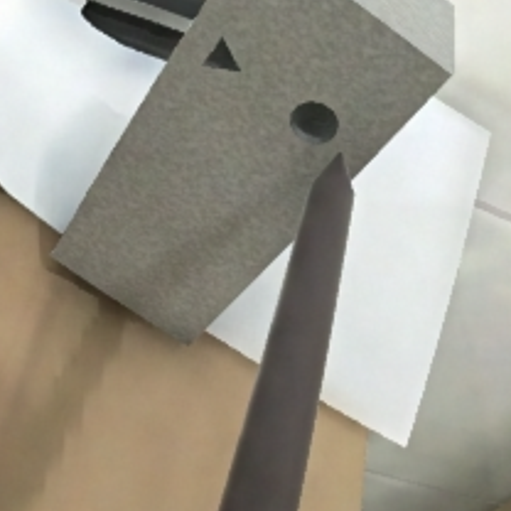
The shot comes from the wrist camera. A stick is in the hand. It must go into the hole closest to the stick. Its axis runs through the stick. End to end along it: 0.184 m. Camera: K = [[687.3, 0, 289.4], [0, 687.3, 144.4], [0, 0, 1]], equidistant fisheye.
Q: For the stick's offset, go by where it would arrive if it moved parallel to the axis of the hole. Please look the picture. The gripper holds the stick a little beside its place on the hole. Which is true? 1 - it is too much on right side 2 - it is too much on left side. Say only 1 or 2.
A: 1
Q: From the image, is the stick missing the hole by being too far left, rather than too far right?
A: No
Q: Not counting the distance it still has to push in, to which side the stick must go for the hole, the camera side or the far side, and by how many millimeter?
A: To the camera side, 1.0 mm.
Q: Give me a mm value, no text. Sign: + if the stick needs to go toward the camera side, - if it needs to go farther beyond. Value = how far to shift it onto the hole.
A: 1.0
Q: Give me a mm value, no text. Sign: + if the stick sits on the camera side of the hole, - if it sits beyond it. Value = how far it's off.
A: -1.0
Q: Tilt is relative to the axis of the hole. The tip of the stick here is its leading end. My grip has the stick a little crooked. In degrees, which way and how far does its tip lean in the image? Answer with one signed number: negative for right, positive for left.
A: 1.8°
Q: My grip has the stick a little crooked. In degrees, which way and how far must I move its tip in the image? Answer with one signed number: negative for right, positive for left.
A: -1.8°
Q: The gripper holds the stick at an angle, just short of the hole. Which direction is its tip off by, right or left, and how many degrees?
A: Left, 1.8 degrees
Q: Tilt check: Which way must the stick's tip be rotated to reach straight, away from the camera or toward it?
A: The tip must be rotated 3.3° toward the camera.
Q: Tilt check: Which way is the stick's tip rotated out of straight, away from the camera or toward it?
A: The tip is rotated 3.3° away from the camera.
